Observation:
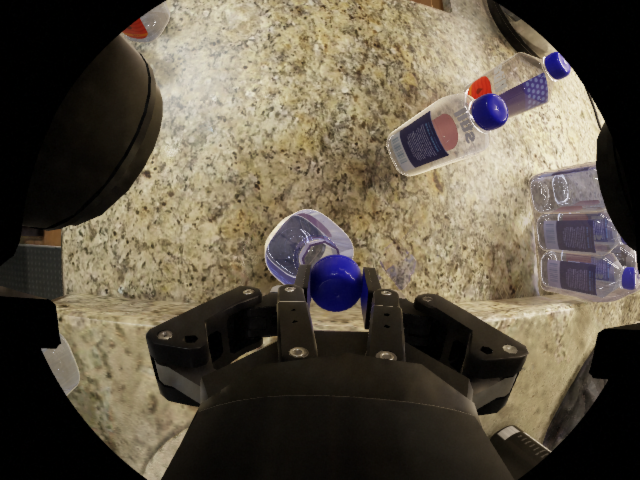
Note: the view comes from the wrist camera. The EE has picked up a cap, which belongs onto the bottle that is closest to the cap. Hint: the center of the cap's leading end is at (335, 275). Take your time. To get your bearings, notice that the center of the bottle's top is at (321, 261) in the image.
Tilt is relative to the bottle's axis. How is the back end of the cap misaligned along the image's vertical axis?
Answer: Tilted down

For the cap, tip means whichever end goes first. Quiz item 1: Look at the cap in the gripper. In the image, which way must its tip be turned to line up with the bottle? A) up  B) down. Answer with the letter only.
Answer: B

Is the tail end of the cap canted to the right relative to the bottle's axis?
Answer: No

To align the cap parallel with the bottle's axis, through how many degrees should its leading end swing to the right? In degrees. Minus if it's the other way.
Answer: -11

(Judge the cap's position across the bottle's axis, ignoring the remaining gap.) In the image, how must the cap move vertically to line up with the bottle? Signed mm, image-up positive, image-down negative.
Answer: +8.0 mm

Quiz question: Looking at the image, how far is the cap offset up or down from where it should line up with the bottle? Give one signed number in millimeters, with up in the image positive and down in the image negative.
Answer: -8.0 mm

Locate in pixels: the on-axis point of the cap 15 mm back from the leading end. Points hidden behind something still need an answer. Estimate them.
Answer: (335, 289)

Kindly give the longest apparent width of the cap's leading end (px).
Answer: 50

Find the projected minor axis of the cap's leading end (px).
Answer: 42

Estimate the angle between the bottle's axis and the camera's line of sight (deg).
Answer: 12

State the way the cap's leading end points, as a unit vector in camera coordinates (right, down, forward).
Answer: [0.04, -0.43, 0.90]

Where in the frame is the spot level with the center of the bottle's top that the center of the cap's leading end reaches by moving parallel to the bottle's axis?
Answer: (332, 273)

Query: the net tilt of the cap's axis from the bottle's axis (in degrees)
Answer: 26
